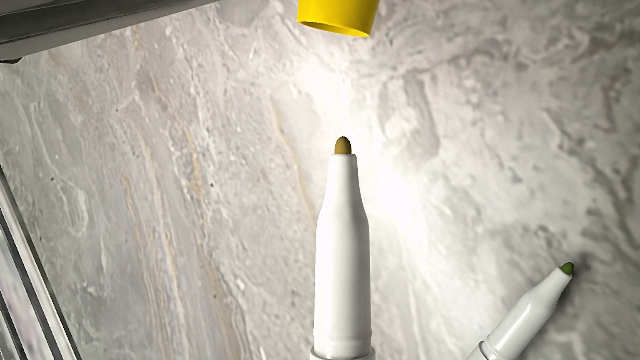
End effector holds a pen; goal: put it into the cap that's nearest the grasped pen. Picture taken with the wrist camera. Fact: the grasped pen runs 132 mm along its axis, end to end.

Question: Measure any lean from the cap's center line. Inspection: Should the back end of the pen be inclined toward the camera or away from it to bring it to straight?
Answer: The back end should be inclined 5° away from the camera.
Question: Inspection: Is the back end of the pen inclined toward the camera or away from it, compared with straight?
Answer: The back end is inclined 5° toward the camera.
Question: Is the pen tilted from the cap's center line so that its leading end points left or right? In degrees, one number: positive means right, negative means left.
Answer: -11
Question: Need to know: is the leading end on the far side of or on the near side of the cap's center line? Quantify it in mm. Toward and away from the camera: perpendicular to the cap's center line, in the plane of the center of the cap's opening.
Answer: 0.2 mm to the far side
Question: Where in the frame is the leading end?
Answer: x=343, y=135
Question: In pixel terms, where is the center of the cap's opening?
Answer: x=333, y=29
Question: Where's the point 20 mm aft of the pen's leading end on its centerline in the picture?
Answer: x=342, y=269
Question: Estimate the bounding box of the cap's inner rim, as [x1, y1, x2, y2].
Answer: [300, 21, 365, 36]
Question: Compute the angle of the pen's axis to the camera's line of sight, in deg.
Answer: 89
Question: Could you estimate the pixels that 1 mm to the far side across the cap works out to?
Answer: 0.7
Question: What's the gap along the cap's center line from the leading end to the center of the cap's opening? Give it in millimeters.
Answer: 14.9 mm
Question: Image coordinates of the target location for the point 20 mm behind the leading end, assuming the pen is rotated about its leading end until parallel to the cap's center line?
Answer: x=317, y=264
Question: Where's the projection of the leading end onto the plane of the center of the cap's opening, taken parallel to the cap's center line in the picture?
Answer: x=363, y=35
